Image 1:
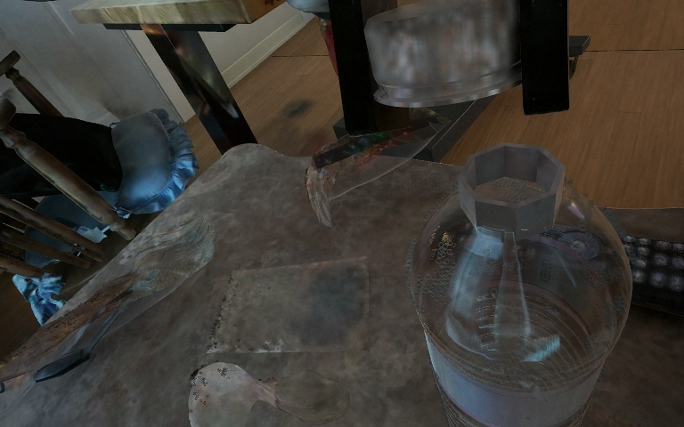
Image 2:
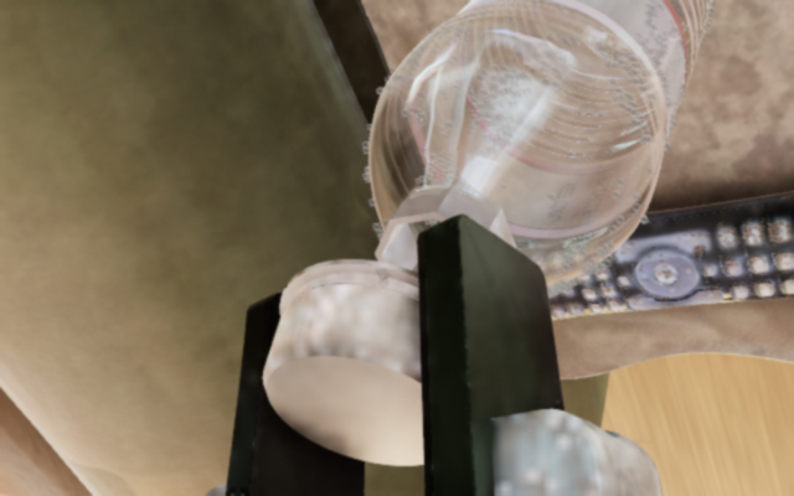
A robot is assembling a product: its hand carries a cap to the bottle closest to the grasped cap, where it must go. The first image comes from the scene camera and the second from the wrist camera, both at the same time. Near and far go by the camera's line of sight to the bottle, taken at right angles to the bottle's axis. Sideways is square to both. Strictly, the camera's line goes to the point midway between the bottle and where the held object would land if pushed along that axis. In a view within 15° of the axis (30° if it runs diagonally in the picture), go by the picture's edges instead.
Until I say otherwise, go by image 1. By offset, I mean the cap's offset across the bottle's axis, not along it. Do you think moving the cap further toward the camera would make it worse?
Yes
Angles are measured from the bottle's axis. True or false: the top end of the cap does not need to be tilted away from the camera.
True
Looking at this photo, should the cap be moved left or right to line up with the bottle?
It should be moved right.
